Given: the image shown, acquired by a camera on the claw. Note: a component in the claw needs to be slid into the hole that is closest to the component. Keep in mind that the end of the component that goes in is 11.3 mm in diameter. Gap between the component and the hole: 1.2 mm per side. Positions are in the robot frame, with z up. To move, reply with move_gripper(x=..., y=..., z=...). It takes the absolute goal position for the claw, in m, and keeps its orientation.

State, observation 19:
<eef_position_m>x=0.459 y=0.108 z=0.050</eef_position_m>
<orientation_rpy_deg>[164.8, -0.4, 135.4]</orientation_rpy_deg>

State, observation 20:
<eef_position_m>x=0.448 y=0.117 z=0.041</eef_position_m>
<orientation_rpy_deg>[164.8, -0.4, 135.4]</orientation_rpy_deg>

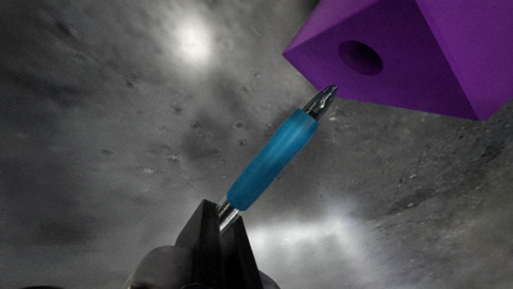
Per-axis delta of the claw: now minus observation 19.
x=-0.011 y=0.009 z=-0.009
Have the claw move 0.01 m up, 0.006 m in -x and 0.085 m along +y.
move_gripper(x=0.442, y=0.202, z=0.051)
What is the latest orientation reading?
[164.8, -0.4, 135.4]
